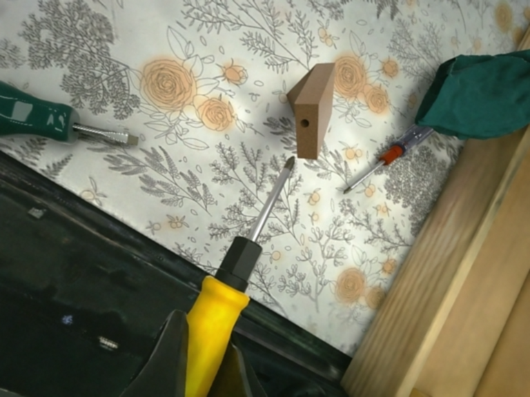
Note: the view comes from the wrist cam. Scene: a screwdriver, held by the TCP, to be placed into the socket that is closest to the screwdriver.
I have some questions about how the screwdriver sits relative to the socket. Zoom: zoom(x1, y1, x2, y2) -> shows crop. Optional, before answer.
zoom(240, 80, 380, 220)
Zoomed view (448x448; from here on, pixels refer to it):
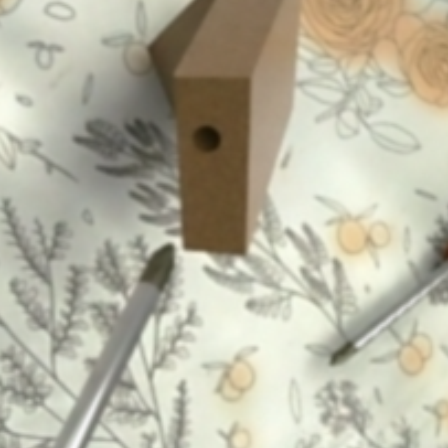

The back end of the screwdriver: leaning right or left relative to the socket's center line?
Left

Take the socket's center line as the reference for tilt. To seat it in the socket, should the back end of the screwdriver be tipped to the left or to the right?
right

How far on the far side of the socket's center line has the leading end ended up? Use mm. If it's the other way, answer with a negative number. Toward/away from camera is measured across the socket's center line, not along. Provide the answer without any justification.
0

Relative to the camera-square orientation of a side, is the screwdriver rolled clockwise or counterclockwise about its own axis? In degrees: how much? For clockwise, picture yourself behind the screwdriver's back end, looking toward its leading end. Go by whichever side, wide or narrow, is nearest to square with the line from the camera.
24° counterclockwise

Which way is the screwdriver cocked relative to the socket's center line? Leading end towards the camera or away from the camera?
Towards

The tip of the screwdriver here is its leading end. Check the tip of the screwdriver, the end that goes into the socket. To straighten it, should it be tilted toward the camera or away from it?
Away from it

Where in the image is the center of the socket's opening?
[206, 139]

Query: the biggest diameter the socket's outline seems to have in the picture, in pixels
29

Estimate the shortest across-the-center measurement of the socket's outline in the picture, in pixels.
26

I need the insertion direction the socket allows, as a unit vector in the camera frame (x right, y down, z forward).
[0.34, -0.72, 0.60]

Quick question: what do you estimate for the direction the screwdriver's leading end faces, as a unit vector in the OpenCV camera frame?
[0.43, -0.83, 0.37]

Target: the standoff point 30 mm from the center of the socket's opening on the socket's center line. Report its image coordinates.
[160, 243]

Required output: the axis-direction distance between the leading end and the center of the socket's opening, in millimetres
29

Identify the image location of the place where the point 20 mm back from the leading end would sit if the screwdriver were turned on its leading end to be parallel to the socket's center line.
[132, 336]

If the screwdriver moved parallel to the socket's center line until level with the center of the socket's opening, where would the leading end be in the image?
[214, 143]

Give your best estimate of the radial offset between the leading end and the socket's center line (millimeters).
2
